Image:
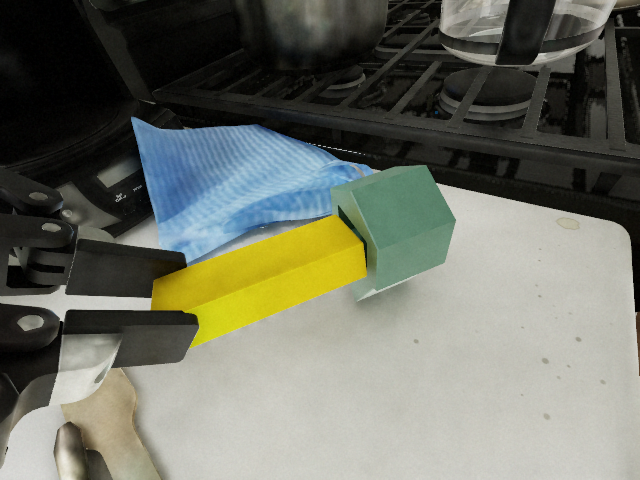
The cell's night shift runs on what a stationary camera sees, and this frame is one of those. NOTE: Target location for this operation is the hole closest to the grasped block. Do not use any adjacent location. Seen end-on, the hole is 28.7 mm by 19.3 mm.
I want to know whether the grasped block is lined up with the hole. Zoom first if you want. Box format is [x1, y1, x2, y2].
[120, 90, 470, 440]
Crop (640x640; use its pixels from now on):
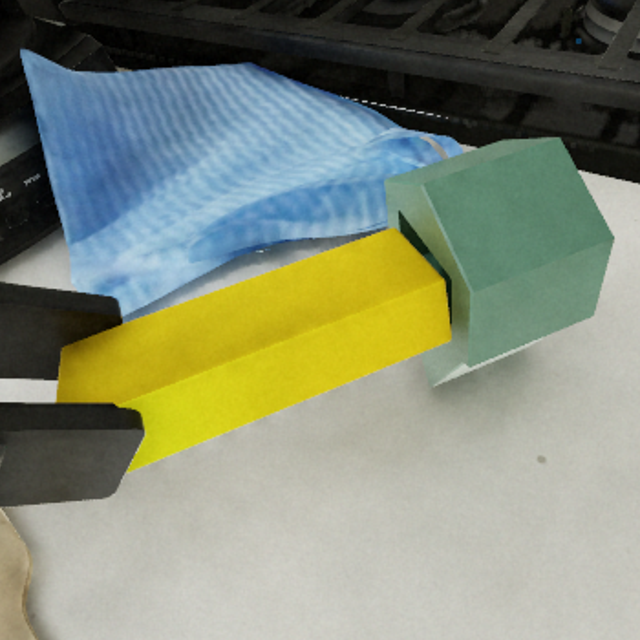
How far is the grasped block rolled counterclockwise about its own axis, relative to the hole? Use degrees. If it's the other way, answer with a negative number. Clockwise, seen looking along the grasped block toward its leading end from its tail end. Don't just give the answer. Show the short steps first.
Across its leading end, its midline runs from (418, 249) to (427, 309)
Matched to the hole, that would run from (421, 253) to (424, 305)
So it's rolled about 11° counterclockwise
Answer: 11
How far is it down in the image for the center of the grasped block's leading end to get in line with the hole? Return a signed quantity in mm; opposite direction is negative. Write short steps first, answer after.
Leading end at (423, 280), hole at (424, 269)
Gap along the axis ≈ 2.3 mm
Pushed straight in, it lands at (431, 277)
Its miss has a component of 9.9 px down in the image
Scale that way ≈ 4.05 px/mm
Offset = 9.9 / 4.05 = 2.4 mm
Answer: -2.4
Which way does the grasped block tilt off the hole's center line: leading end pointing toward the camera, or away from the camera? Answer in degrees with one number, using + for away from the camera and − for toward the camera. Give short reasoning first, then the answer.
If it were straight, the grasped block would be seen about 73° from end-on
It's seen about 73° from end-on
Its tail end leans 73 - 73 = 0°
Answer: 0
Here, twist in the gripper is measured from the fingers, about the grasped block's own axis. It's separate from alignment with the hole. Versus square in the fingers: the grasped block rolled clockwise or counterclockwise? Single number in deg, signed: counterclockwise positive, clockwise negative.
11
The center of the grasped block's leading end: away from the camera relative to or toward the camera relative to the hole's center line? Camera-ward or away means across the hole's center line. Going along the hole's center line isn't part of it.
toward
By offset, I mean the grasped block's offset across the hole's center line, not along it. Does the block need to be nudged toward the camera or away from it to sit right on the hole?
Away from it
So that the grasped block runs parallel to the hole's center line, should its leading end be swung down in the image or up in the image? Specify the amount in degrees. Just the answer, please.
0°
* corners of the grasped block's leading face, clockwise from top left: (395, 225), (446, 278), (453, 341), (405, 282)
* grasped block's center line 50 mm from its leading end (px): (224, 356)
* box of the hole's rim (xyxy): [397, 208, 451, 334]
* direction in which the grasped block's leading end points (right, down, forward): [0.92, -0.34, 0.20]
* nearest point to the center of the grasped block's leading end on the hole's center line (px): (415, 273)
